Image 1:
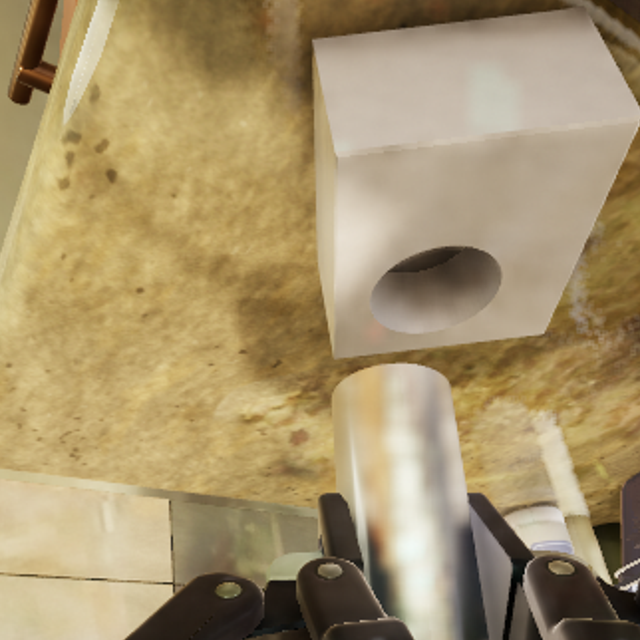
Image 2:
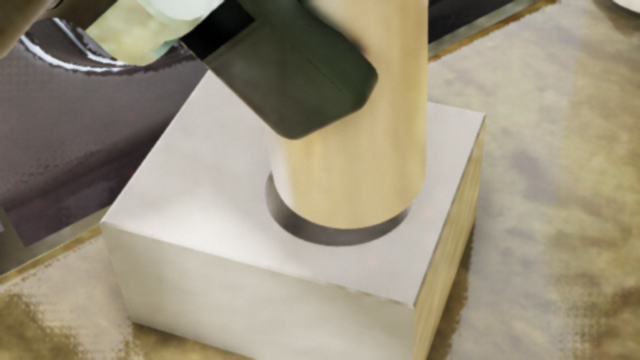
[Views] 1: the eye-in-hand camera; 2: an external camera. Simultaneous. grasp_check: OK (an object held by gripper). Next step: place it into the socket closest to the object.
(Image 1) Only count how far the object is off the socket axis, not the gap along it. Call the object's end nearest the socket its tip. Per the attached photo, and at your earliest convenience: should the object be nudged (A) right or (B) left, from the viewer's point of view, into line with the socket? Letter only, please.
A
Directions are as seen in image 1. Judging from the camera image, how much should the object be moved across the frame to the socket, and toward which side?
17.7 mm toward the right
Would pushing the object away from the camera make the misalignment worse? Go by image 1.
Yes
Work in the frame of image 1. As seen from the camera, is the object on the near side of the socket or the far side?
far
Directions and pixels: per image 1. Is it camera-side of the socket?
No.
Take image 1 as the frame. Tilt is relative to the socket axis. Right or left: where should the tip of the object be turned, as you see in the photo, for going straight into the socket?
left
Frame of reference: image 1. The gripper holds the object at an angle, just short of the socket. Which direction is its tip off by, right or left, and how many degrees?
Right, 5.0 degrees
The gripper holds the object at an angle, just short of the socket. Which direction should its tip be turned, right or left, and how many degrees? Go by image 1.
Left, 5.0 degrees
